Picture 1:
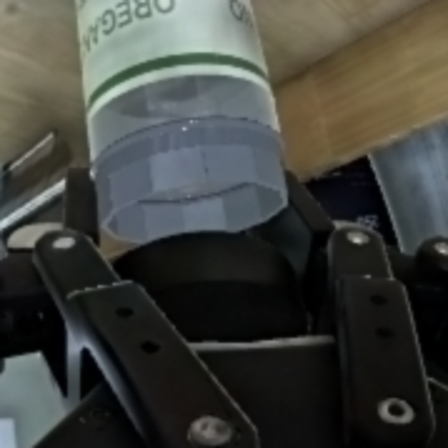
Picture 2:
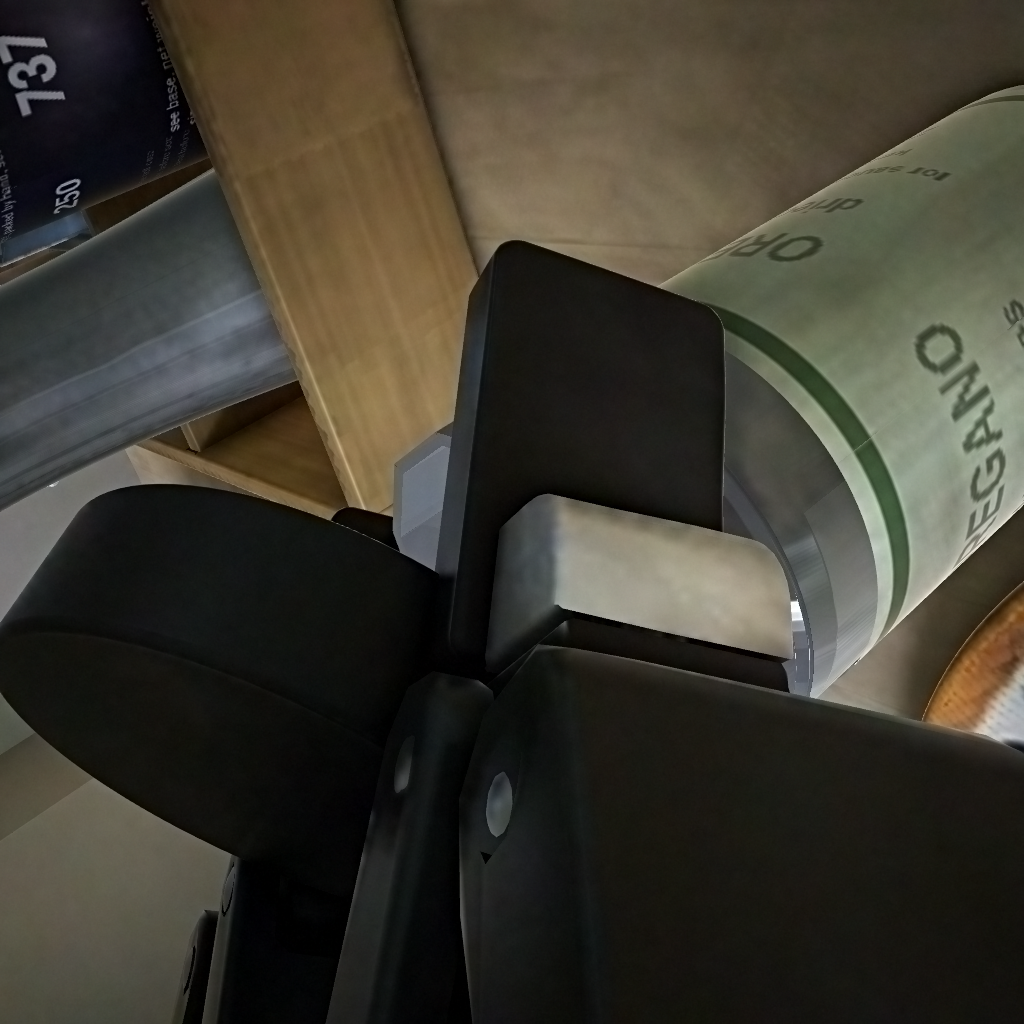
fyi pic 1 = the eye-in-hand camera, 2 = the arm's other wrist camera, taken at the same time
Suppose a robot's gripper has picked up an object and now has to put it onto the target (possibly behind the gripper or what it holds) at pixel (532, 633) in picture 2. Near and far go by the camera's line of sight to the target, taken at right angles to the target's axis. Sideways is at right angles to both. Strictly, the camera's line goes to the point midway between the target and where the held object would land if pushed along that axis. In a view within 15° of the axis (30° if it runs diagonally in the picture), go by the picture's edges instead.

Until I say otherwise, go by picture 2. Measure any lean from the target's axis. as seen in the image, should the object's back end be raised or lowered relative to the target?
it should be raised.

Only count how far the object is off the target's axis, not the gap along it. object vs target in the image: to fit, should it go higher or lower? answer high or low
low

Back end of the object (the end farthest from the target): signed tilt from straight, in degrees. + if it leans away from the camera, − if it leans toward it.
-6°

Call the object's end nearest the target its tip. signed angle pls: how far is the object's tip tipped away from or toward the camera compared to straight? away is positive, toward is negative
+6°

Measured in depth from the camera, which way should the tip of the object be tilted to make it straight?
Toward the camera
